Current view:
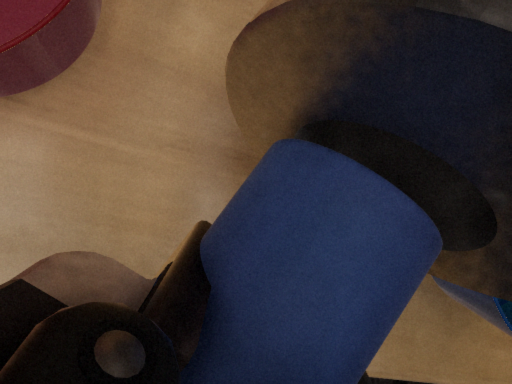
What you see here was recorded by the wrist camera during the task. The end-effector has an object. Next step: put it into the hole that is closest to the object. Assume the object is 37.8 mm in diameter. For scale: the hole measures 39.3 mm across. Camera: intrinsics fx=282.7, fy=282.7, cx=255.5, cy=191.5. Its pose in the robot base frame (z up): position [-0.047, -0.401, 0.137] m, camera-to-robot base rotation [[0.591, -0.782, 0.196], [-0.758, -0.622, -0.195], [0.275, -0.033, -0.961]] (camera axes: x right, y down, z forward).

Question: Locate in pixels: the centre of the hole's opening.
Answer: (375, 191)

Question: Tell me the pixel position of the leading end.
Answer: (347, 195)

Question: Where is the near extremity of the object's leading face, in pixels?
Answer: (364, 161)

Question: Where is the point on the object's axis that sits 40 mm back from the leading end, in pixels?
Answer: (231, 361)

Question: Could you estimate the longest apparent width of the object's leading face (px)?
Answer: 199 px

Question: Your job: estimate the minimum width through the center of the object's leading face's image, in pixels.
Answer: 57 px

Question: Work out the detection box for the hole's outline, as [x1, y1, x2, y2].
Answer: [293, 120, 496, 250]

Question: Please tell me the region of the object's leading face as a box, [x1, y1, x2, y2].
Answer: [274, 135, 445, 250]

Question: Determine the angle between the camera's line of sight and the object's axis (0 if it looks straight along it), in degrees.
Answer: 73.7°

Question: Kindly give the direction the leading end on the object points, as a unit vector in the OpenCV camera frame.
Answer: [0.59, -0.80, 0.11]

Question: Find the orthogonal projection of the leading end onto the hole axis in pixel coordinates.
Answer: (367, 203)

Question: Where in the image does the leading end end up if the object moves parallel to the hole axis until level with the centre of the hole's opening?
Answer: (354, 184)

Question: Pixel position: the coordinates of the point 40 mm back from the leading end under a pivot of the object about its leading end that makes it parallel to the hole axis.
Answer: (230, 369)

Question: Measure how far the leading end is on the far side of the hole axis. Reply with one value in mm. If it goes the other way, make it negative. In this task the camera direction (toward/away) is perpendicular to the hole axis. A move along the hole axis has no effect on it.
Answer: 2

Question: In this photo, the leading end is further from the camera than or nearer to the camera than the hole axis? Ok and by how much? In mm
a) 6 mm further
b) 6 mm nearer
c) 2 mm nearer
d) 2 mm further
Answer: d

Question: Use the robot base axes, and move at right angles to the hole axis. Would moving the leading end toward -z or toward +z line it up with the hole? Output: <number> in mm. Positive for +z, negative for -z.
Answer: 4

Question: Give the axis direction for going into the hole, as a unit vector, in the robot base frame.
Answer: [1.00, 0.00, 0.00]

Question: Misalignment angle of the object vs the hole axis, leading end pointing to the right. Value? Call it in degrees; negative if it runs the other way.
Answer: 1.0

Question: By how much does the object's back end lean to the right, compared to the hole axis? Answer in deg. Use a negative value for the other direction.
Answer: -1.0

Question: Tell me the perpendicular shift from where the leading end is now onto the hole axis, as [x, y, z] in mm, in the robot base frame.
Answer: [0.0, -2.6, 3.7]

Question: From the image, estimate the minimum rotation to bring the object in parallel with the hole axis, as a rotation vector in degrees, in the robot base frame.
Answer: [0, 5, -1]

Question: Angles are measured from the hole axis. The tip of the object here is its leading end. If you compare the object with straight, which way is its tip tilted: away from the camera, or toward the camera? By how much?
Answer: Toward the camera, 4.7 degrees

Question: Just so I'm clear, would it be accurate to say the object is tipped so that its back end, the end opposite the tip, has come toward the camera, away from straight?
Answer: No
